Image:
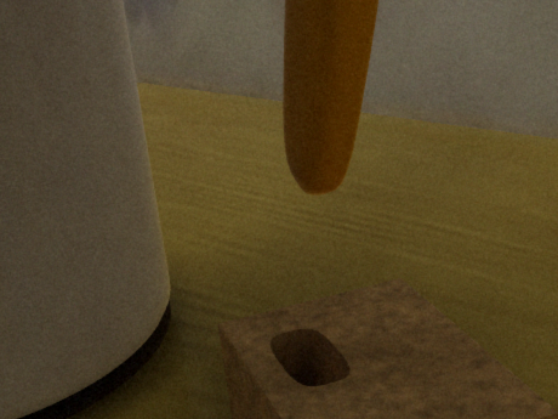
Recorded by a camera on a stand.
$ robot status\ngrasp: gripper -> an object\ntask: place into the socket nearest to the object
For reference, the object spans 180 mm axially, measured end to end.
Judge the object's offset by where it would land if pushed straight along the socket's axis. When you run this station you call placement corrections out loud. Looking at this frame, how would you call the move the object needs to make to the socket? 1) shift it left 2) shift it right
1
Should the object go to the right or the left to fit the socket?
It should go to the left.
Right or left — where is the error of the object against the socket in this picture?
Right
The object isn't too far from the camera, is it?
No, it isn't.
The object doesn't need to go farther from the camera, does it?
Yes, it does.
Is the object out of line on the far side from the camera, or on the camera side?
On the camera side, 3 mm.
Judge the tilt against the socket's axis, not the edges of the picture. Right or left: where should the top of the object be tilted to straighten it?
left
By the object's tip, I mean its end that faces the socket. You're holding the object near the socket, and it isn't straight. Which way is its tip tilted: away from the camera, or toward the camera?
away
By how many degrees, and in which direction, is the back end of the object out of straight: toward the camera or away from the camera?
3°, toward the camera
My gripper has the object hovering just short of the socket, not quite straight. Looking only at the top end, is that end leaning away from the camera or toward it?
Toward the camera.
